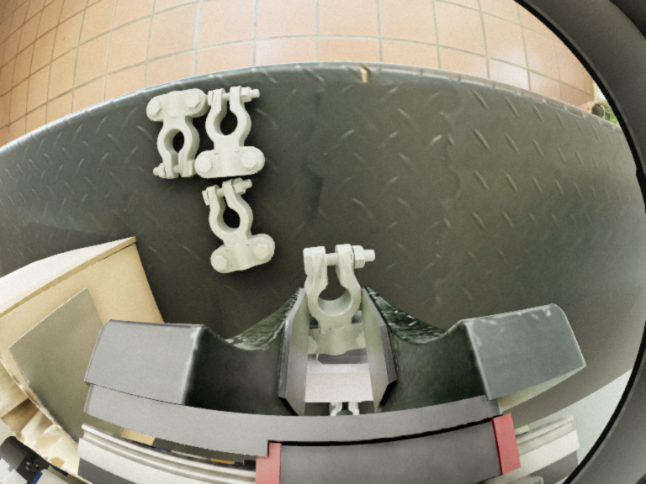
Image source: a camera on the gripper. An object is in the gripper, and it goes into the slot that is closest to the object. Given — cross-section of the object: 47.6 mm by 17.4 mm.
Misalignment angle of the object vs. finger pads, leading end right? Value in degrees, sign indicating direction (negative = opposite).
0
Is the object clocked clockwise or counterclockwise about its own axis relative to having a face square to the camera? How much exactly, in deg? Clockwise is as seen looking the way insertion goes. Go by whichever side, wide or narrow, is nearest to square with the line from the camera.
Counterclockwise, 7 deg
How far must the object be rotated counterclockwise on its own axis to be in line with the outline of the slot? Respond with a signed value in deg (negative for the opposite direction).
-6
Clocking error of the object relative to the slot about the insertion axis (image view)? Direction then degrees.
CCW 6 deg
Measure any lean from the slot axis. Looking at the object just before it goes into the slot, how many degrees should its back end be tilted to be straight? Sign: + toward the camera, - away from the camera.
+10°
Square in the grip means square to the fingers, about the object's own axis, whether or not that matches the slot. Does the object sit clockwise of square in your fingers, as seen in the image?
No
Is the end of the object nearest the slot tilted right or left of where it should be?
right
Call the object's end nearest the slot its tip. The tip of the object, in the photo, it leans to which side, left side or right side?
right
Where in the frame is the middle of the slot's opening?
[357, 351]
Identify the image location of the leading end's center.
[335, 346]
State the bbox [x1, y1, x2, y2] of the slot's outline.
[316, 338, 399, 364]
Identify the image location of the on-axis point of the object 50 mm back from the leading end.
[331, 269]
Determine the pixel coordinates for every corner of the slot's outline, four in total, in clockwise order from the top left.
[316, 339], [393, 338], [399, 361], [316, 364]
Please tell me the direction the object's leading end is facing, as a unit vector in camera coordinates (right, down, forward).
[0.05, 0.94, 0.34]
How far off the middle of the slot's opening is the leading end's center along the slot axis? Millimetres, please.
4.7 mm
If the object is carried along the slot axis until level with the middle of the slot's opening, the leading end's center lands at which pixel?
[334, 351]
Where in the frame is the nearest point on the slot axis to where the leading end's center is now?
[358, 346]
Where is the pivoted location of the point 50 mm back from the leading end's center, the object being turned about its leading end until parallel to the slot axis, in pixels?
[340, 279]
